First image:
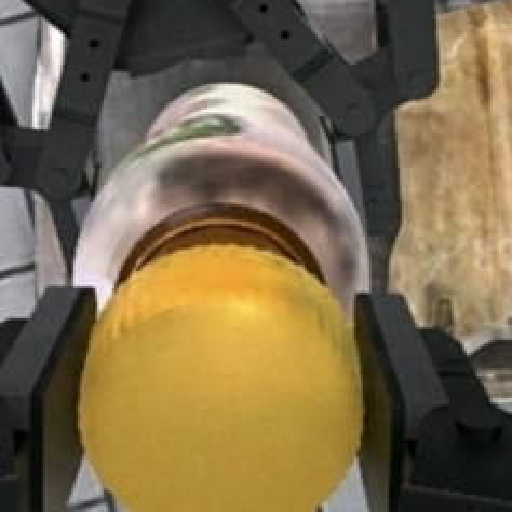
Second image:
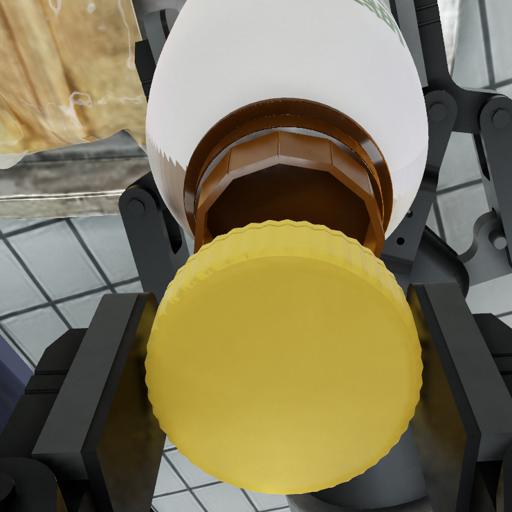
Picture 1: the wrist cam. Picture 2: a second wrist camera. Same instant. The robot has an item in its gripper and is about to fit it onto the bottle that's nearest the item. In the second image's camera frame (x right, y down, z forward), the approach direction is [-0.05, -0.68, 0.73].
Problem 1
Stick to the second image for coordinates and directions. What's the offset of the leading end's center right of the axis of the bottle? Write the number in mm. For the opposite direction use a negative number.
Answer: -0.5

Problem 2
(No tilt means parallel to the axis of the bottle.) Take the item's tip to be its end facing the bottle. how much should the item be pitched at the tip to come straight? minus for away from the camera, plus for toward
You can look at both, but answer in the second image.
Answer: +15.7°

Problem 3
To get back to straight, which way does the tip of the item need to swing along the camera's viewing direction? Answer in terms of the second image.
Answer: Toward the camera

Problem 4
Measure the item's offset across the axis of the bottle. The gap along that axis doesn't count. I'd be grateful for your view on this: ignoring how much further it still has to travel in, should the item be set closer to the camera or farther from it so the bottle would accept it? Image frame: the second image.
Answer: closer

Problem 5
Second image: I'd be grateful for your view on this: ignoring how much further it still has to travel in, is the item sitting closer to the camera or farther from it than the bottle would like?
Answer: farther
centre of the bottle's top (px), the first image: [219, 339]
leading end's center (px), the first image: [222, 366]
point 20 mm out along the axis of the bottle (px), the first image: [217, 380]
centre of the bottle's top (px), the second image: [289, 247]
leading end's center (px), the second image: [286, 345]
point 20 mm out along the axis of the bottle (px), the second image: [289, 316]
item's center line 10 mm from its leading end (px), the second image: [285, 375]
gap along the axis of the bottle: 23.4 mm
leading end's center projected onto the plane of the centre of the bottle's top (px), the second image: [286, 262]
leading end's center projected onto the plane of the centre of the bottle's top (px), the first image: [223, 320]

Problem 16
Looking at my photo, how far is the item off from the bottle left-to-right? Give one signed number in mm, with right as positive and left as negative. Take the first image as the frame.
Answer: +0.7 mm

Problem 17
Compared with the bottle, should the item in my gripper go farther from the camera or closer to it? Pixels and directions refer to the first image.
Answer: It should go farther from the camera.
